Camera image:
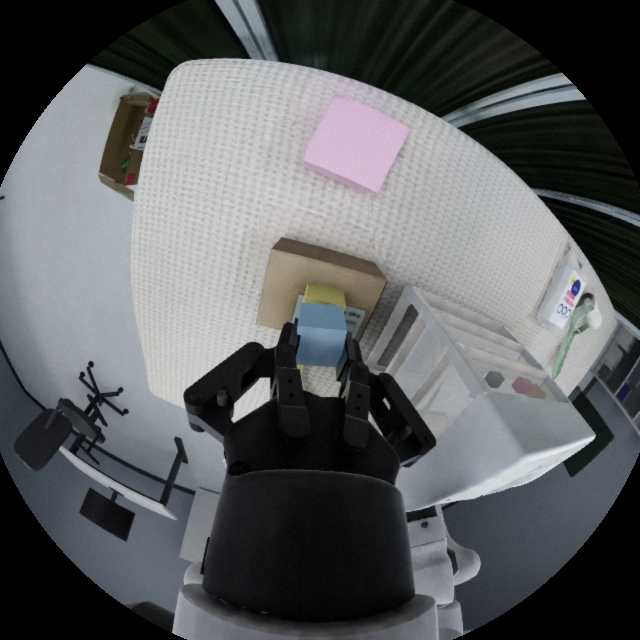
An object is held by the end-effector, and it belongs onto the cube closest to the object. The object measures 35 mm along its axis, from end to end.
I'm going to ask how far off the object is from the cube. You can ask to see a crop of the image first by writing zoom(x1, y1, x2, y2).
zoom(260, 260, 360, 360)
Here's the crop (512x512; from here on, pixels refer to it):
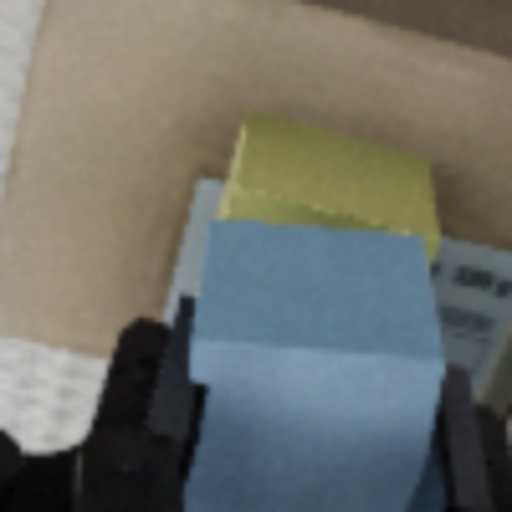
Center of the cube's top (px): [308, 303]
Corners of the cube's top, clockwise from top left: [234, 184], [442, 241], [375, 410], [182, 362]
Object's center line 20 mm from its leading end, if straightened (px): [306, 387]
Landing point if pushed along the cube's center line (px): [306, 292]
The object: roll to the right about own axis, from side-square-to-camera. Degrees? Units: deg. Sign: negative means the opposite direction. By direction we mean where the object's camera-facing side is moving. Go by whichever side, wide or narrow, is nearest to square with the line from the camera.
5.5
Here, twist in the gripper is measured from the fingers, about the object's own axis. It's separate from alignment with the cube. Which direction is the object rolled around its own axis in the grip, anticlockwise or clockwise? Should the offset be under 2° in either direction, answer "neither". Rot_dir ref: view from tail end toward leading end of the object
Anticlockwise
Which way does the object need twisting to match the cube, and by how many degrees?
Clockwise, 11.2°
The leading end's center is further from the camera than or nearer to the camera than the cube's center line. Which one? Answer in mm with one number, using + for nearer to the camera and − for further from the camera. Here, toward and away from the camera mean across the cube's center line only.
2
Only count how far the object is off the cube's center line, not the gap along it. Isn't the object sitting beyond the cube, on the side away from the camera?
No
